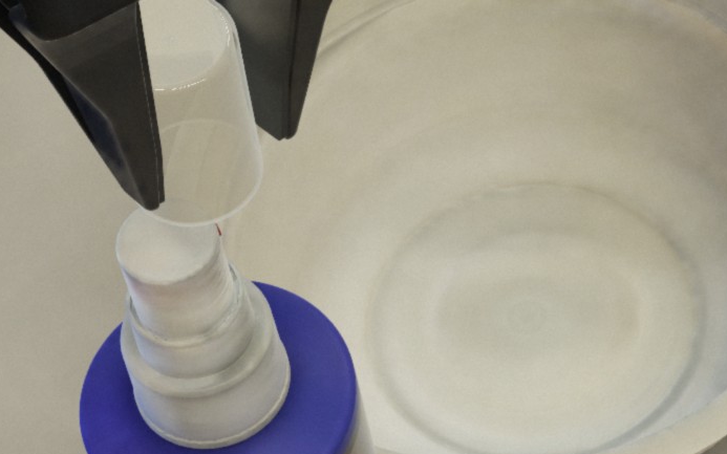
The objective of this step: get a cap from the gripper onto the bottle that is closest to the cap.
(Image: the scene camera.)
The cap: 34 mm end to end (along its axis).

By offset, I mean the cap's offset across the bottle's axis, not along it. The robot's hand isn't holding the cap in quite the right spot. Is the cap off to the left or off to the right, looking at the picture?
It's off to the right.
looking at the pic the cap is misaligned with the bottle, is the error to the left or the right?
to the right
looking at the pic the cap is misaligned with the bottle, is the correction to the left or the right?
to the left
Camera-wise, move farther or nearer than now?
Nearer
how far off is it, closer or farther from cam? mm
farther, 1.7 mm
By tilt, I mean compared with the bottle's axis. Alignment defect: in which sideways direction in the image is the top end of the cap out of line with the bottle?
Right
